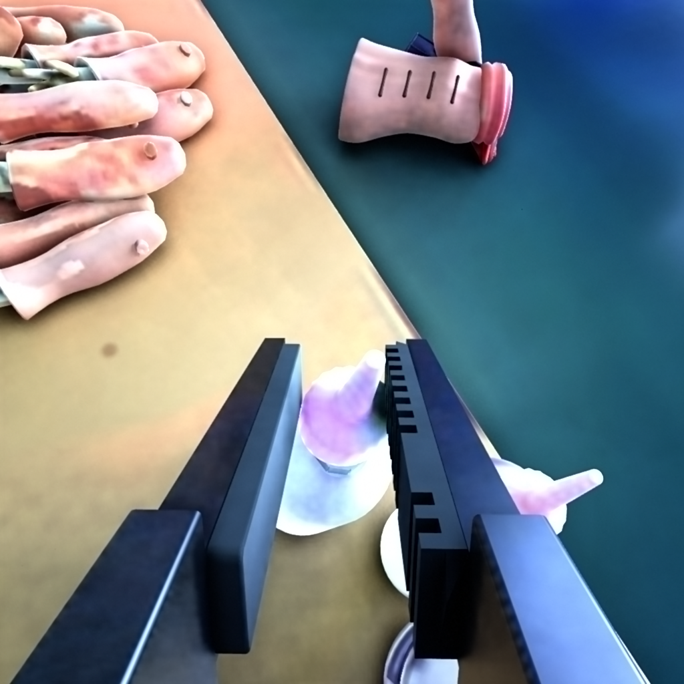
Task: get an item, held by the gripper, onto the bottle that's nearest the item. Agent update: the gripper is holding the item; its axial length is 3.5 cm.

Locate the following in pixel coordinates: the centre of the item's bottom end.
[341, 423]
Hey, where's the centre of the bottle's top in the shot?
[342, 442]
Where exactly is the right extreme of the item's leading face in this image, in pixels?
[384, 424]
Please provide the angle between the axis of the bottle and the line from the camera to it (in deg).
14.4°
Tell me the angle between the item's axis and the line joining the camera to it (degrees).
15.8°
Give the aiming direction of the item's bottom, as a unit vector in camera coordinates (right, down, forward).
[-0.12, 0.39, 0.91]
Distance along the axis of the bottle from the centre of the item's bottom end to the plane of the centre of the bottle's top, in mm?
Unclear when looking along the axis: probably 21 to 34 mm. A side view would help.
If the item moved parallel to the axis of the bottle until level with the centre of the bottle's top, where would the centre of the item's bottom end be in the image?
[331, 449]
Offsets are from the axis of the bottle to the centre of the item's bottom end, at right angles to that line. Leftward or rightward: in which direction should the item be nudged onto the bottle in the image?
Rightward
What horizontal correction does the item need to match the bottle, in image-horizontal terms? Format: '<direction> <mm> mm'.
right 2.6 mm
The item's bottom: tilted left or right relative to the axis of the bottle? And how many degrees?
Left, 0.8°
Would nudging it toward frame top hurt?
No
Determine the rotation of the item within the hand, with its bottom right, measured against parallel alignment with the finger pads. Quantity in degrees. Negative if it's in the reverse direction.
-7.5
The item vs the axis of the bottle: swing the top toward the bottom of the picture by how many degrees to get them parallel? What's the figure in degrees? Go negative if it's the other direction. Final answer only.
-0.7
